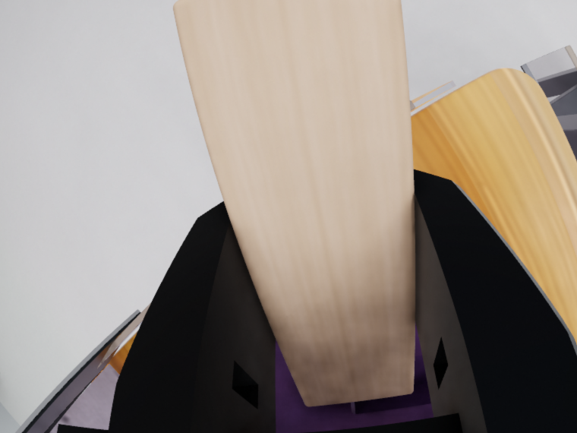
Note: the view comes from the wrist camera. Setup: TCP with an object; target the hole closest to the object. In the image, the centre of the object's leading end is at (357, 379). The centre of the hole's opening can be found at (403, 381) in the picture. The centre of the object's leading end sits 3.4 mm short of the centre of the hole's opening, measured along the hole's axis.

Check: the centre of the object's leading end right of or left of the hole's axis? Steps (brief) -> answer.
Leading end at (357, 379), hole at (403, 381)
Gap along the axis ≈ 3.4 mm
Pushed straight in, it lands at (358, 386)
Its miss has a component of 45.2 px left
Scale that way ≈ 3.57 px/mm
Offset = 45.2 / 3.57 = 12.7 mm
Answer: left
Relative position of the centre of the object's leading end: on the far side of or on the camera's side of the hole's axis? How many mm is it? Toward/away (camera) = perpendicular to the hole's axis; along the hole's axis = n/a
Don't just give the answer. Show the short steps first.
Leading end at (357, 379), hole at (403, 381)
Gap along the axis ≈ 3.4 mm
Pushed straight in, it lands at (358, 386)
Its miss has a component of 0.3 px towards the camera
Scale that way ≈ 2.96 px/mm
Offset = 0.3 / 2.96 = 0.1 mm
Answer: camera's side, 0.1 mm
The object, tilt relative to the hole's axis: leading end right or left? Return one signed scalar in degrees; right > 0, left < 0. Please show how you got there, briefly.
Leading end at (357, 379)
50 mm back along its center line: (325, 212)
If it were straight, that would be at (327, 212)
The difference has a component of 2.8 px left
At about 5.74 px/mm, that's 2.8 / 5.74 = 0.5 mm
Its back end leans asin(0.5 / 50) = 1° that way, so its leading end points right
Answer: 1
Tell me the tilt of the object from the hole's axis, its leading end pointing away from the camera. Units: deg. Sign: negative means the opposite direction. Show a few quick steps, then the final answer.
Leading end at (357, 379)
50 mm back along its center line: (325, 212)
If it were straight, that would be at (327, 212)
The difference has a component of 0.6 px away from the camera
At about 2.66 px/mm, that's 0.6 / 2.66 = 0.2 mm
Its back end leans asin(0.2 / 50) = 0° that way
Answer: 0
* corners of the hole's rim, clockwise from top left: (347, 365), (448, 351), (462, 397), (351, 414)
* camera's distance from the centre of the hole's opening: 9.6 cm
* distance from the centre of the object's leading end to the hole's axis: 12.6 mm
